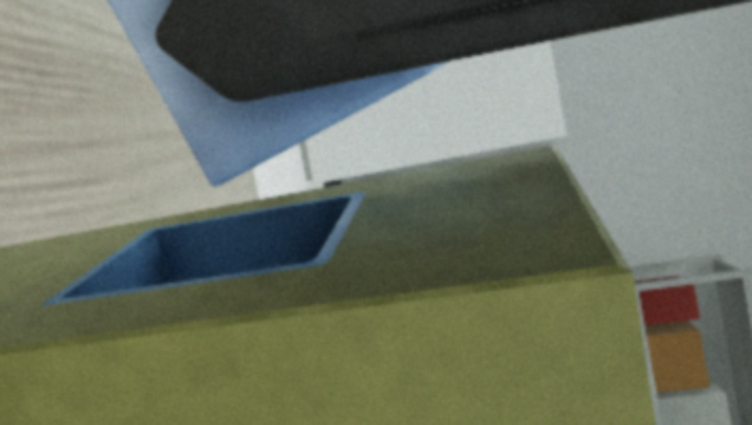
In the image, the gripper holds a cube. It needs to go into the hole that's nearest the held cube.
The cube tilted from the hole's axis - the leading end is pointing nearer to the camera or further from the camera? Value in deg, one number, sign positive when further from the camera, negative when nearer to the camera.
-6
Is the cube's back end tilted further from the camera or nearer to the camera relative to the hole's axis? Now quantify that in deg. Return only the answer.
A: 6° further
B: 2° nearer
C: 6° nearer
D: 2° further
A
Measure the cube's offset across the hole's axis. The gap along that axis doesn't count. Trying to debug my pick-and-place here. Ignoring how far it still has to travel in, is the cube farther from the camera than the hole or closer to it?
Farther
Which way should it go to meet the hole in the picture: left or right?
Left
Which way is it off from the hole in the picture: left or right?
Right
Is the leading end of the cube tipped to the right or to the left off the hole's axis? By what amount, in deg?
Right, 15°
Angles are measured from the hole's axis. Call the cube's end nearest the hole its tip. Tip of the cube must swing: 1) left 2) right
1
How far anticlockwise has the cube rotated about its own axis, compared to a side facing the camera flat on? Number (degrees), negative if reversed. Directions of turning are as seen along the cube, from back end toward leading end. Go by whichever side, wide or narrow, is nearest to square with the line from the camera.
-20
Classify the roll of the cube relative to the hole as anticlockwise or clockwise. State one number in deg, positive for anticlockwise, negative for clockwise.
-9
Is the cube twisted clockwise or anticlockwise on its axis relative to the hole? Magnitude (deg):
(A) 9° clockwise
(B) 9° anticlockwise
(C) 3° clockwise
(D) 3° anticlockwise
A
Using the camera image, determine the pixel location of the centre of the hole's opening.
(218, 242)
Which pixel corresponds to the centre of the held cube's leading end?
(351, 113)
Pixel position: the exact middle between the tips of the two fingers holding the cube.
(239, 65)
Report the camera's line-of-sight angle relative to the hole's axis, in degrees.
78°
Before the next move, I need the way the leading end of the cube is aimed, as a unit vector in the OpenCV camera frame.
[0.48, 0.88, 0.06]
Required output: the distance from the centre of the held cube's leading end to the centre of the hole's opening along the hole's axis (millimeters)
12.0 mm
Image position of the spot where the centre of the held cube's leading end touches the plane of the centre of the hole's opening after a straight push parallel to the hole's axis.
(370, 203)
